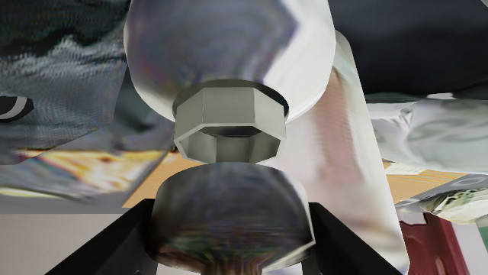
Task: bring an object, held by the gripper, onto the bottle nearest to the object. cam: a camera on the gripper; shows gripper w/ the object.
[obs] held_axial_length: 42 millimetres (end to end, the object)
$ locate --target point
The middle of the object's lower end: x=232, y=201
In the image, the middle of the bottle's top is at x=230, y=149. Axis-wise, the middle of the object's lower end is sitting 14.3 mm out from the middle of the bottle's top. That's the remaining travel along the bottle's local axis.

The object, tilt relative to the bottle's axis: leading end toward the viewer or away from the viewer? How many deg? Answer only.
away, 13°
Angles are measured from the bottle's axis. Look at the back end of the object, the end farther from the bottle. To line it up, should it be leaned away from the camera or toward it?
Away
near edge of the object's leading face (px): x=233, y=158
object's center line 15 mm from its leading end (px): x=231, y=265
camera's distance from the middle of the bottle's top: 7.2 cm
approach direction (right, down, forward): [-0.01, -0.89, 0.45]
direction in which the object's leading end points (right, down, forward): [-0.02, -0.76, 0.65]
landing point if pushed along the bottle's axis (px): x=232, y=149
